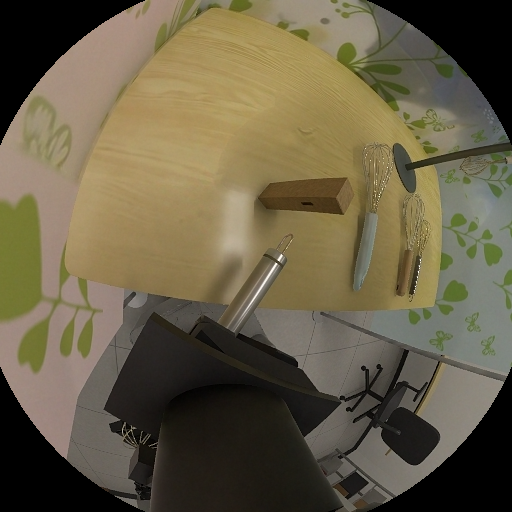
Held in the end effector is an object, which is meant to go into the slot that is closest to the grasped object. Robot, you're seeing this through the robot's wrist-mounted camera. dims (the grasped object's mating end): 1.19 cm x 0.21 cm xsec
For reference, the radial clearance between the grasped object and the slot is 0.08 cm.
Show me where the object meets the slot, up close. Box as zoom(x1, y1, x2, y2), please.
zoom(260, 170, 360, 270)
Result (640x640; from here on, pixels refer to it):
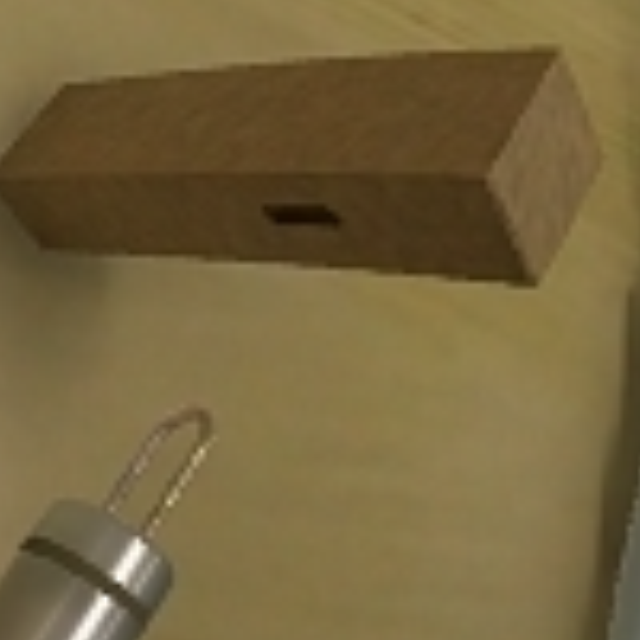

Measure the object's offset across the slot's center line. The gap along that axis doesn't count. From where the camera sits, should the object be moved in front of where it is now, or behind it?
in front

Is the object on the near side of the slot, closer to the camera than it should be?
No

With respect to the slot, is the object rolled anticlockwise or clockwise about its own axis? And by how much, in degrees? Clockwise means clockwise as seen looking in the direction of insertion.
Hard to tell from this view: probably between 10° clockwise and 22° anticlockwise. I'd look again from closer, or from another side.

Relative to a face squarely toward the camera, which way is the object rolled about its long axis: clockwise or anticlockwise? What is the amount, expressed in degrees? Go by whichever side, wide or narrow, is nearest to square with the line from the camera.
Unclear from this view: probably between 54° clockwise and 21° clockwise. I'd look again from closer, or from another side.

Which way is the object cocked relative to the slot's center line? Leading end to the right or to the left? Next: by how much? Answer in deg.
left, 1°

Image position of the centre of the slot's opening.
[301, 216]

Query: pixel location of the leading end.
[200, 408]

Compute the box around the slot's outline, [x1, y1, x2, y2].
[262, 205, 342, 227]

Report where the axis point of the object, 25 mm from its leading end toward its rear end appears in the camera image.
[99, 562]

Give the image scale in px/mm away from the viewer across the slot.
3.9

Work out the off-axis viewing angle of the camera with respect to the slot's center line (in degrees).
57°

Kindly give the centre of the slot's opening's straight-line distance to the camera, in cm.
17.2 cm

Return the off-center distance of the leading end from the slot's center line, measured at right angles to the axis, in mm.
7.3 mm
